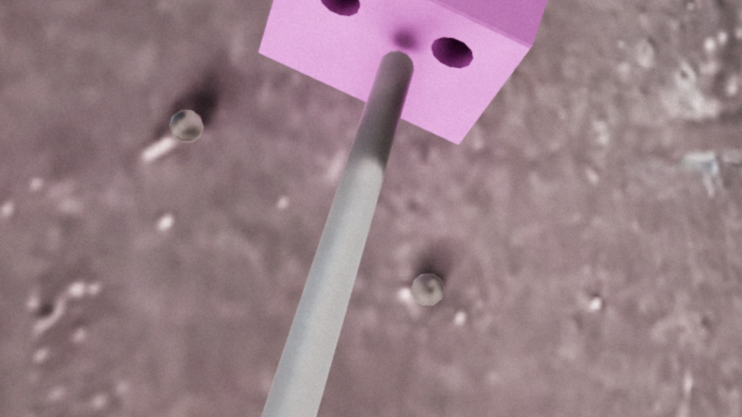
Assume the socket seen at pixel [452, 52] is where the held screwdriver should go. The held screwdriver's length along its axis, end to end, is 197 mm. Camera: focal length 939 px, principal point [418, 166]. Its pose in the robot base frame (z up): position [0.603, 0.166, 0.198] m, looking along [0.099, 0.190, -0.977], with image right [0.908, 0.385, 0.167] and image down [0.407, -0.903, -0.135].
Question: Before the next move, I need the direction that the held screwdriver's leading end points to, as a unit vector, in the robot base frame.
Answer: [-0.06, 0.85, -0.52]
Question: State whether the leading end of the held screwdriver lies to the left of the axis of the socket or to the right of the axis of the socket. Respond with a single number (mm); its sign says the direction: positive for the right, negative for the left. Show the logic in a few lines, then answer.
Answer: Leading end at [398, 59], socket at [452, 52]
Gap along the axis ≈ 3.3 mm
Pushed straight in, it lands at [405, 43]
Its miss has a component of 46.6 px to the left
Scale that way ≈ 6.63 px/mm
Offset = 46.6 / 6.63 = 7.0 mm
So: -7.0
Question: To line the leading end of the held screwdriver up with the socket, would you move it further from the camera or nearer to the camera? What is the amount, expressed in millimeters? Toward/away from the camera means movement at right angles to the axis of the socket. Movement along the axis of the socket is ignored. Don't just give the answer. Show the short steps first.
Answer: Leading end at [398, 59], socket at [452, 52]
Gap along the axis ≈ 3.3 mm
Pushed straight in, it lands at [405, 43]
Its miss has a component of 8.8 px further from the camera
Scale that way ≈ 4.1 px/mm
Offset = 8.8 / 4.1 = 2.1 mm
So: nearer, 2.1 mm
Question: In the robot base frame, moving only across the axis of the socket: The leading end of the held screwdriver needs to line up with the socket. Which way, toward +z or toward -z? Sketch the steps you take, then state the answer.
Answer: Move to the right ≈ 7.0 mm, along [1.00, 0.03, 0.07]
Move further from the camera ≈ -2.2 mm, along [0.07, -0.34, -0.94]
z: 7.0 × 0.07 + -2.2 × -0.94 = 2.6 mm
So: +z
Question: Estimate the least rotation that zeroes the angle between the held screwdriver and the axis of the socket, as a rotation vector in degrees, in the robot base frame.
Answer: [11, -1, -3]
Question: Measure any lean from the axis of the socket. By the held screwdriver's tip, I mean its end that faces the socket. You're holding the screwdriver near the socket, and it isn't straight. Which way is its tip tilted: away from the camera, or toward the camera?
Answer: away
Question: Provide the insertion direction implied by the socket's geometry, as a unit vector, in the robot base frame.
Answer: [0.00, 0.94, -0.34]
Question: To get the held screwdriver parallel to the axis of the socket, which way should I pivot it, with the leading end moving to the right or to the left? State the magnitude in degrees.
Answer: right, 4 deg
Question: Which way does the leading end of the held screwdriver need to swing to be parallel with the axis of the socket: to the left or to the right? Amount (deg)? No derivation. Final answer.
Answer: right, 4 deg
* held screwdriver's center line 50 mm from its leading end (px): [312, 342]
